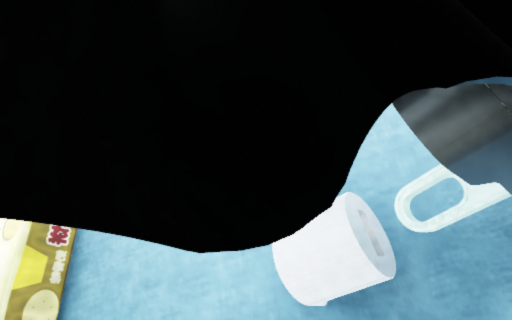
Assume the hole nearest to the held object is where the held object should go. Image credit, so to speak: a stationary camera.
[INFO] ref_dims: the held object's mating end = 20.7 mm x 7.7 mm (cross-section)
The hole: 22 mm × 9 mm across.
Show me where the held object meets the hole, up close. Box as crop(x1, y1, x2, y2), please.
crop(310, 100, 480, 270)
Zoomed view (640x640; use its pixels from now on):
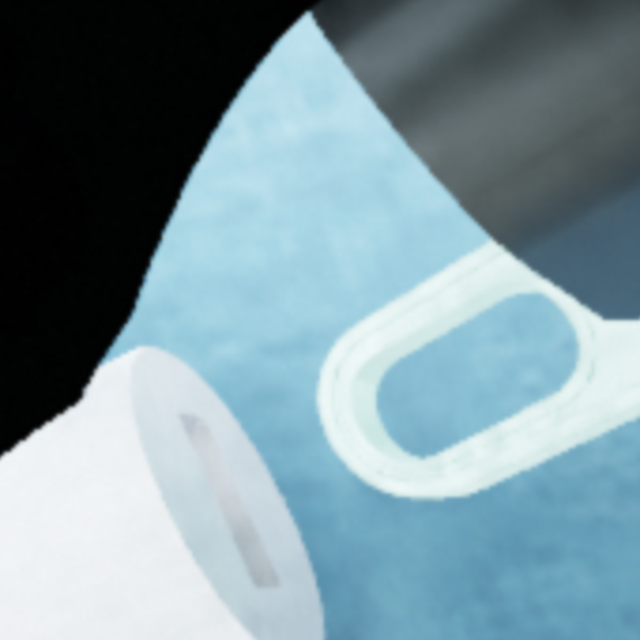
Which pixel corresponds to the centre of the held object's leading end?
(343, 445)
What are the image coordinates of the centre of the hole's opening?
(228, 498)
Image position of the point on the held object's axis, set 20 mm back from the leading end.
(505, 358)
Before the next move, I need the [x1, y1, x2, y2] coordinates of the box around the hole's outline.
[176, 411, 283, 588]
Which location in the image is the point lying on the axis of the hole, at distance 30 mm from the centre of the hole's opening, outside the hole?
(475, 391)
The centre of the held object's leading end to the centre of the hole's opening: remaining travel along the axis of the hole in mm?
15 mm
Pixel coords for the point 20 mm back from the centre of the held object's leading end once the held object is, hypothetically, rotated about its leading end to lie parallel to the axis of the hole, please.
(519, 368)
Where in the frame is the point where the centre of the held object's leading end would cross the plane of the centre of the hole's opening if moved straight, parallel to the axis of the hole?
(227, 495)
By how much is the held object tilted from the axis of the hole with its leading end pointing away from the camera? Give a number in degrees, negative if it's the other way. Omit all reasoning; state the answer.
9.1
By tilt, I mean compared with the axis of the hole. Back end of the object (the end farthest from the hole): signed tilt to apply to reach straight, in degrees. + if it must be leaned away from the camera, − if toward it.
9.1°
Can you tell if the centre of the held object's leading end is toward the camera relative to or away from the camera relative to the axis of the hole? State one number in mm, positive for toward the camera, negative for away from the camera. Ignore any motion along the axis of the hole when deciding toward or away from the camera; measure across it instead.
0
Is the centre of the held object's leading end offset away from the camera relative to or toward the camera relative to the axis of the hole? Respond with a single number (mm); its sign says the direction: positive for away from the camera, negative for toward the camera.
0
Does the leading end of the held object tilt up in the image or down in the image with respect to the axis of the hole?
down
